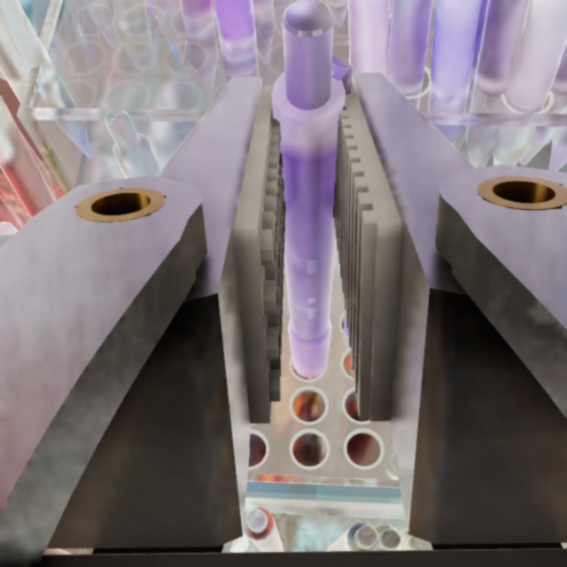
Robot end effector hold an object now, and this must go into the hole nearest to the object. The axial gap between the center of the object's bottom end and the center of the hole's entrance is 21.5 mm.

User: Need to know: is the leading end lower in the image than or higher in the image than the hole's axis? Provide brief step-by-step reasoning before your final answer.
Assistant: Leading end at x=310, y=376, hole at x=308, y=405
Gap along the axis ≈ 21.5 mm
Pushed straight in, it lands at x=310, y=393
Its miss has a component of 11.3 px toward the top of the picture
Scale that way ≈ 2.82 px/mm
Offset = 11.3 / 2.82 = 4.0 mm
Final answer: higher
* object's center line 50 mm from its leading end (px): x=309, y=319
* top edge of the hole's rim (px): x=308, y=388
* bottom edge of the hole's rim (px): x=309, y=421
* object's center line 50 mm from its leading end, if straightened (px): x=310, y=319
